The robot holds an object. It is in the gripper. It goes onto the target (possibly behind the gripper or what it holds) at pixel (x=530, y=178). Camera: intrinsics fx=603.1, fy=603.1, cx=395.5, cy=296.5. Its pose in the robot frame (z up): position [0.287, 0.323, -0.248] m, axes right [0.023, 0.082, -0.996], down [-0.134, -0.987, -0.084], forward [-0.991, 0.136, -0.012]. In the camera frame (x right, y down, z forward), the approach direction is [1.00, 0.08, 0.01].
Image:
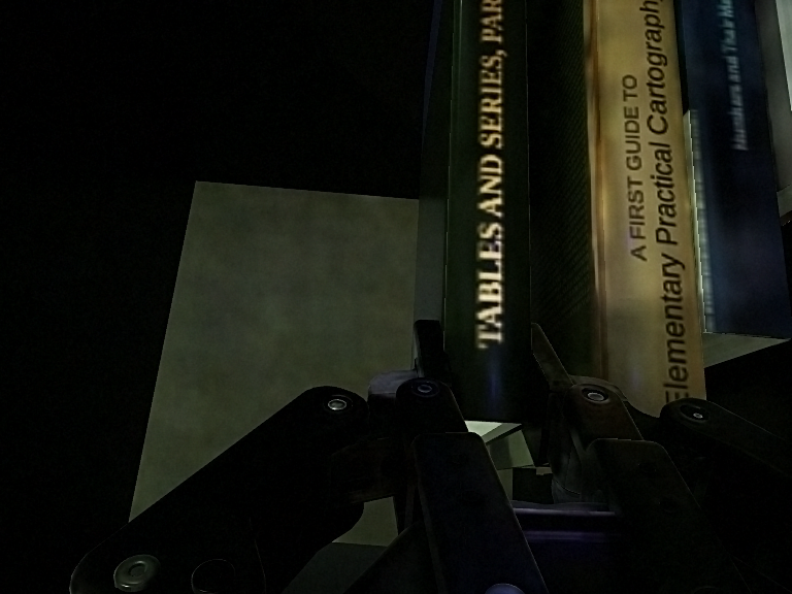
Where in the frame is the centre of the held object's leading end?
(479, 174)
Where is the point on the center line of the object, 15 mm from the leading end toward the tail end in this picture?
(444, 171)
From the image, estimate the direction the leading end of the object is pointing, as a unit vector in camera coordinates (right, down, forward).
[1.00, 0.06, 0.01]
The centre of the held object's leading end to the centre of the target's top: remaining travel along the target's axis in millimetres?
23.4 mm
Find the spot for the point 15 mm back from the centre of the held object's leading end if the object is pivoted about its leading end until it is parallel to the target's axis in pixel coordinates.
(444, 171)
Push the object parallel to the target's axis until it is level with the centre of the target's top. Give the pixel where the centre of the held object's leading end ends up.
(533, 178)
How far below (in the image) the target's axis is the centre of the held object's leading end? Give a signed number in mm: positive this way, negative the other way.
-0.1
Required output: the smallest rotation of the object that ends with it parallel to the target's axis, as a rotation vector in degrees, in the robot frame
[-1, 0, 0]
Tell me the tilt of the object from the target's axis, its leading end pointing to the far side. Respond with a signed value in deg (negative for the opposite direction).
0.3
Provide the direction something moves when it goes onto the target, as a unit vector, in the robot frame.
[0.00, 0.00, -1.00]
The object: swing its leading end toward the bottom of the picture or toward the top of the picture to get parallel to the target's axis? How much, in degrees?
1.2 degrees down
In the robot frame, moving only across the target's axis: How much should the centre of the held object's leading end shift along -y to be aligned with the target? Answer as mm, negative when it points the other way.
-2.1
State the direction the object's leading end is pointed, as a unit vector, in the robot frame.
[0.00, 0.02, -1.00]
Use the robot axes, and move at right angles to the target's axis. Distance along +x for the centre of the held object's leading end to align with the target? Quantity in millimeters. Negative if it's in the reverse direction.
-6.3
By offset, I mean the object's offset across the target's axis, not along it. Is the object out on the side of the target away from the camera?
No
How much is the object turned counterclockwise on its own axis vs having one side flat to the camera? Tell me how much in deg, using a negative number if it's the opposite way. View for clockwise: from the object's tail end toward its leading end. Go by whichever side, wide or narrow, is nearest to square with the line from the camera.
30.6
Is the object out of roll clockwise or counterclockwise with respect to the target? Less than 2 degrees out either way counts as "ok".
ok
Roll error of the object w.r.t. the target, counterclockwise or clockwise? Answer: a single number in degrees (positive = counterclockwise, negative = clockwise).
1.0
